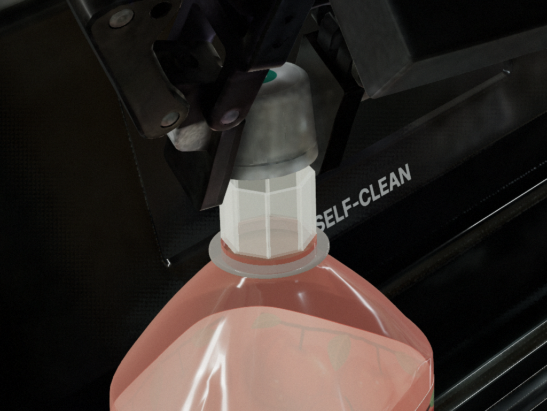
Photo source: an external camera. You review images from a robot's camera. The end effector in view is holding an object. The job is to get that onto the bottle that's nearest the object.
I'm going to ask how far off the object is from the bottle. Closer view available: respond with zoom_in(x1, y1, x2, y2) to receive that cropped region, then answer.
zoom_in(180, 30, 390, 240)
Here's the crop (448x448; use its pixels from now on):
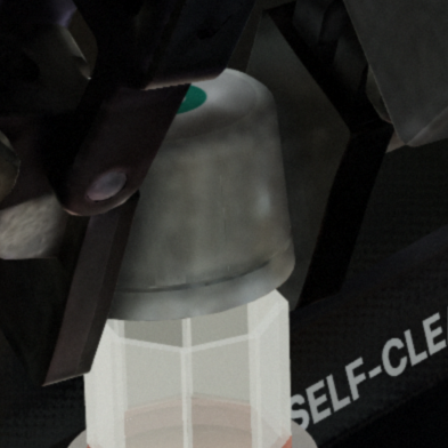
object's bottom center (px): [171, 274]
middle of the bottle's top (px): [185, 303]
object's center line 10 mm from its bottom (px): [163, 201]
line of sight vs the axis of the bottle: 63 degrees
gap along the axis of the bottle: 4 mm
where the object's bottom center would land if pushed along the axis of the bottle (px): [172, 299]
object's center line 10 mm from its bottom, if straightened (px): [167, 203]
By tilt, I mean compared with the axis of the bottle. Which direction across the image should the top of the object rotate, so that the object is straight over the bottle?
Right
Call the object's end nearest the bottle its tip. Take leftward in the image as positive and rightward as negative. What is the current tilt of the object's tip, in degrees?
-3°
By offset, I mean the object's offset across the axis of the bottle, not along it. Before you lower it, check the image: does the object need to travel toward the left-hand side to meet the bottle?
No
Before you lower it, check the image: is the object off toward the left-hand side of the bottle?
Yes
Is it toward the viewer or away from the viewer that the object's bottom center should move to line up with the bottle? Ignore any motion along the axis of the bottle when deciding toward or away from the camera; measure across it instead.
toward
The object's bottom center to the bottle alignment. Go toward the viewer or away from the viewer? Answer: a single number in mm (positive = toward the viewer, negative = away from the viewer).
1
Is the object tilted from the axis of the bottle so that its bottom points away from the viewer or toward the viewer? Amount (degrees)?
toward, 3 degrees
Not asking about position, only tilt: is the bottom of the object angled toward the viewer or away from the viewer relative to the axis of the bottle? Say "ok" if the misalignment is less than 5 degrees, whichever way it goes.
ok
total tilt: 4 degrees
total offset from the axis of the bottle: 2 mm
